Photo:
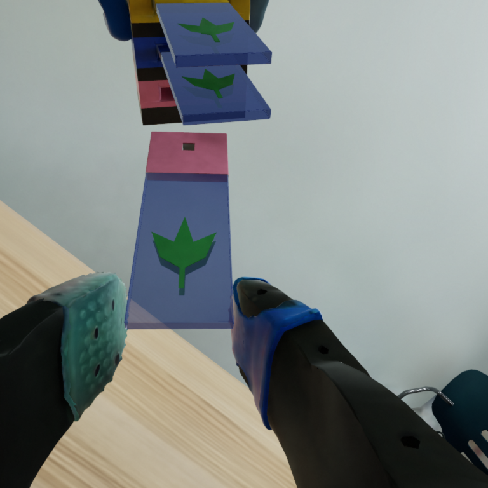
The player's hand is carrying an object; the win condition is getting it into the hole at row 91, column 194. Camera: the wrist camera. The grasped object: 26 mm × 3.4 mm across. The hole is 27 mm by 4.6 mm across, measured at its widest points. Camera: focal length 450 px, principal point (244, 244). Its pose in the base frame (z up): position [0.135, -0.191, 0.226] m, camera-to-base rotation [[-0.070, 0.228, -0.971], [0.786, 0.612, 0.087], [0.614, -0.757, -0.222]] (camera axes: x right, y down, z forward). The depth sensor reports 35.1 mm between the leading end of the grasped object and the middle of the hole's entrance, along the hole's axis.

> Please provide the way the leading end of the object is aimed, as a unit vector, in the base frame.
[-0.80, -0.44, 0.40]
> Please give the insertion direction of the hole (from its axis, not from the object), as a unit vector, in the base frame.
[-0.84, -0.51, 0.17]
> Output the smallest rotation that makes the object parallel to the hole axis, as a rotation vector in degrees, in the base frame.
[7, -11, 2]
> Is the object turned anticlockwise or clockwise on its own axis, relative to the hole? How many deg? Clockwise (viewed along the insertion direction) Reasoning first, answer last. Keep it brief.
Across its leading end, its midline runs from (151, 134) to (226, 137)
Matched to the hole, that would run from (151, 134) to (226, 137)
So it's rolled about 0°
Answer: 0 degrees
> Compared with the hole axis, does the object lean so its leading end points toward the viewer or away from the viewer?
Toward
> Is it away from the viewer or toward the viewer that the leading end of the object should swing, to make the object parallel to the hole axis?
Away
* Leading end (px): (189, 136)
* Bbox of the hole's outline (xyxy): [161, 84, 227, 99]
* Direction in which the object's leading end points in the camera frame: [-0.05, -0.75, 0.66]
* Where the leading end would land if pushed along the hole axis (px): (176, 96)
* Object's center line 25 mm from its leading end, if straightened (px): (201, 173)
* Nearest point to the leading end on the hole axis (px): (210, 130)
